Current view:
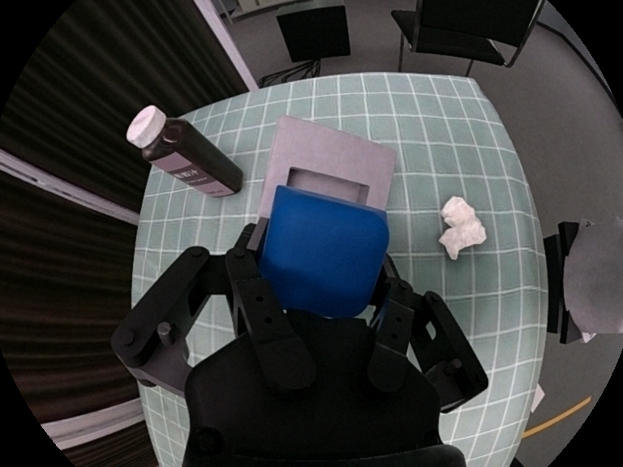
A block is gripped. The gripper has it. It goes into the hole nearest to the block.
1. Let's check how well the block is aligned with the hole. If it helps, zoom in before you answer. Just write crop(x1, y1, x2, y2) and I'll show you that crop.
crop(190, 110, 380, 300)
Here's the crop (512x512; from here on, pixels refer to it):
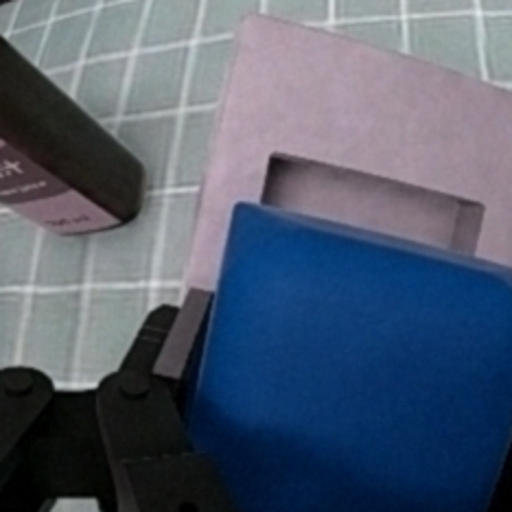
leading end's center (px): (338, 347)
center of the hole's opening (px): (360, 292)
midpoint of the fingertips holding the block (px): (346, 359)
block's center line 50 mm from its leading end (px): (361, 409)
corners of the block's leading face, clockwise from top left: (246, 201), (482, 258), (420, 476), (198, 433)
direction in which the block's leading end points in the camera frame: [-0.07, -0.20, 0.98]
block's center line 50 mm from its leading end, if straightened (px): (414, 413)
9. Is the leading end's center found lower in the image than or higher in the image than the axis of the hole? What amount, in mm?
lower, 10.9 mm
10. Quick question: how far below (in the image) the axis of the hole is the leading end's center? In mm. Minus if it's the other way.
10.9
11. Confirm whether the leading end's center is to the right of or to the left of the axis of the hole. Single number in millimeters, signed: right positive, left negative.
-12.3
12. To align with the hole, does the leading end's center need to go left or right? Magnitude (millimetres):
right, 12.3 mm
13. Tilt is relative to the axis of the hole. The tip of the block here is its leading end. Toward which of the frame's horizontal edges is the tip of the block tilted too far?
Toward the bottom edge
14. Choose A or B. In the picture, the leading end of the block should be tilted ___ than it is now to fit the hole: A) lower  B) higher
B
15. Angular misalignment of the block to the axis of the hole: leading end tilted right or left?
right
